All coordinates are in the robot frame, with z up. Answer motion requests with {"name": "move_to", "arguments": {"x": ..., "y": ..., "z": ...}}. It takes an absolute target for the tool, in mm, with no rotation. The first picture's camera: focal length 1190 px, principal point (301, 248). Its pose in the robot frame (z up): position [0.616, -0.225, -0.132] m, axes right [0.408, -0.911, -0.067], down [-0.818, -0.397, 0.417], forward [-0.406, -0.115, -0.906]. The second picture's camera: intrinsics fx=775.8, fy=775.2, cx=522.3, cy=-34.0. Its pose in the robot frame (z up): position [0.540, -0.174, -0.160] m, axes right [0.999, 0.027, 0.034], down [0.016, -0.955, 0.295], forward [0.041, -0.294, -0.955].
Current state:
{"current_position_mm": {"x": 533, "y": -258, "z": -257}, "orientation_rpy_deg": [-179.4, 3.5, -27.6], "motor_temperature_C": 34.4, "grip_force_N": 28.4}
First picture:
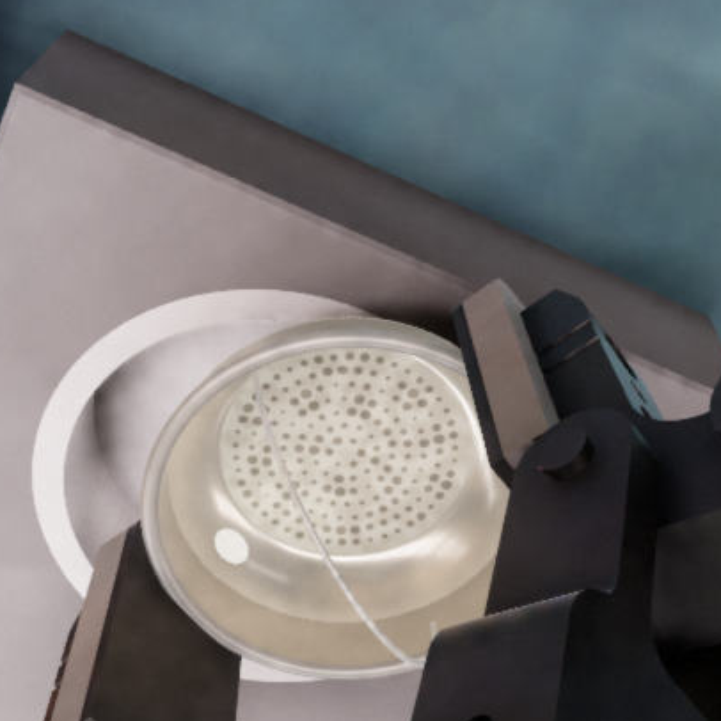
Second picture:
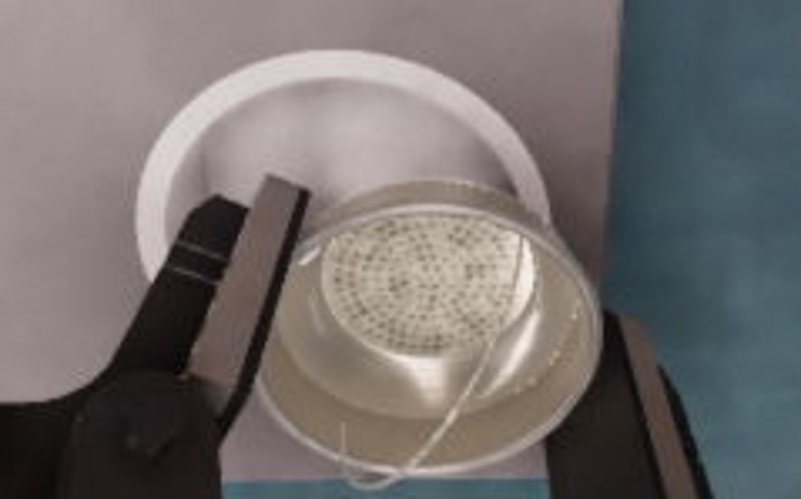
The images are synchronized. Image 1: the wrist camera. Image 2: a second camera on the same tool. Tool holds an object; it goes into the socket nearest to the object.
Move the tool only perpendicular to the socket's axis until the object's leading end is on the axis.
{"name": "move_to", "arguments": {"x": 520, "y": -252, "z": -257}}
